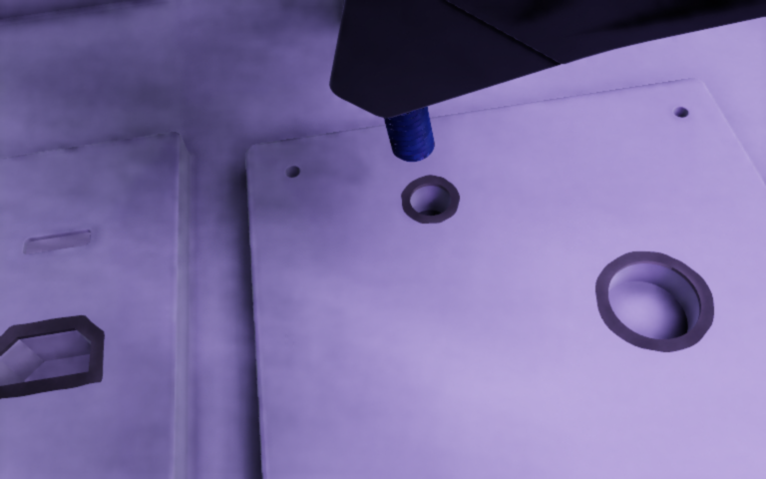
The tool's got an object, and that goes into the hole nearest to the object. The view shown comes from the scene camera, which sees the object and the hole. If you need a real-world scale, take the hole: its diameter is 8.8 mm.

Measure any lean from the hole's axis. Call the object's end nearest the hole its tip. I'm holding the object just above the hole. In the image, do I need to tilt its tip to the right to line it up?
No
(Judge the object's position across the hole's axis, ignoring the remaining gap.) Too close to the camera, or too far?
Too close.
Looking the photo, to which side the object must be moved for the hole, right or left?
Right
